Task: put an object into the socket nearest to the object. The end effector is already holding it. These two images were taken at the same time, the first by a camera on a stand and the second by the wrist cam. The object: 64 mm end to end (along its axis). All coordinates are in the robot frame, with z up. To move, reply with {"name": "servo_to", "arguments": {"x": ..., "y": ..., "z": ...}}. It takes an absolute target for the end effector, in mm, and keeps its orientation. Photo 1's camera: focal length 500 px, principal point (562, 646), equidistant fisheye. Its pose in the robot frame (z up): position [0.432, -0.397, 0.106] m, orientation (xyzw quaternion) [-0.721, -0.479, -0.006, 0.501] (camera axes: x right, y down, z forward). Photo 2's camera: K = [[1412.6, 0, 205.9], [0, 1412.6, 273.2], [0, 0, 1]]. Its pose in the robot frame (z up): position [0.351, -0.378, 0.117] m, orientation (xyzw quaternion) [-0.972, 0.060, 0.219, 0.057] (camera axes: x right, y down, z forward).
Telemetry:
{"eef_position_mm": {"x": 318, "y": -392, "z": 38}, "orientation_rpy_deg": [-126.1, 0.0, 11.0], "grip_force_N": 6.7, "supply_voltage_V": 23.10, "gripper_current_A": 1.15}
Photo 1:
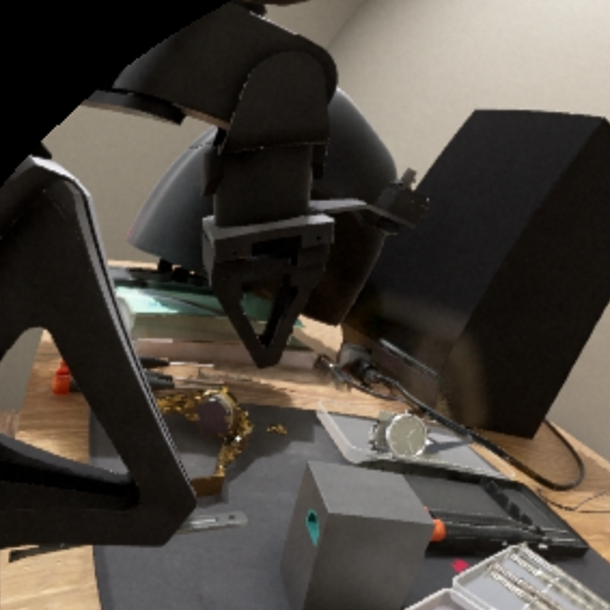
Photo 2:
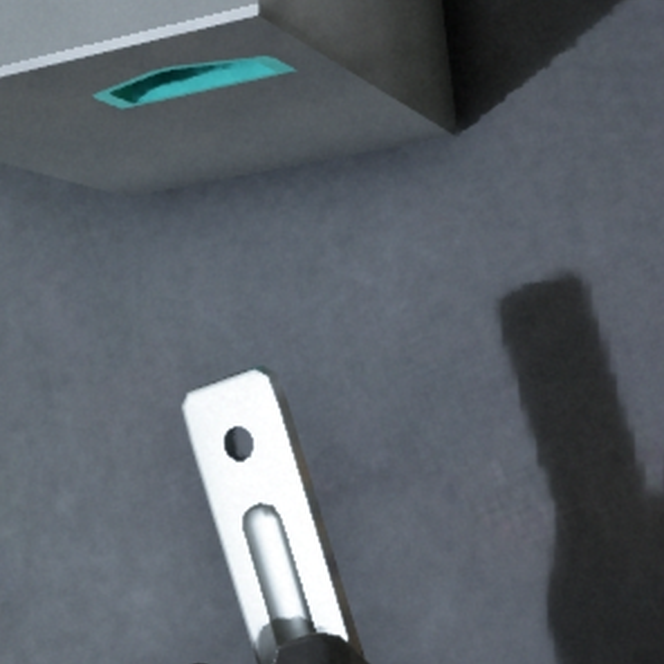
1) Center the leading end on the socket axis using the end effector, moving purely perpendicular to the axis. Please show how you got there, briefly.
Now at {"x": 318, "y": -392, "z": 38}
Move by {"x": -1, "y": 0, "z": -1}
x: 318 - 1 = 317
y: -392 + 0 = -392
z: 38 - 1 = 37
Answer: {"name": "servo_to", "arguments": {"x": 317, "y": -392, "z": 37}}
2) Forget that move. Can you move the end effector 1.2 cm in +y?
{"name": "servo_to", "arguments": {"x": 318, "y": -380, "z": 38}}
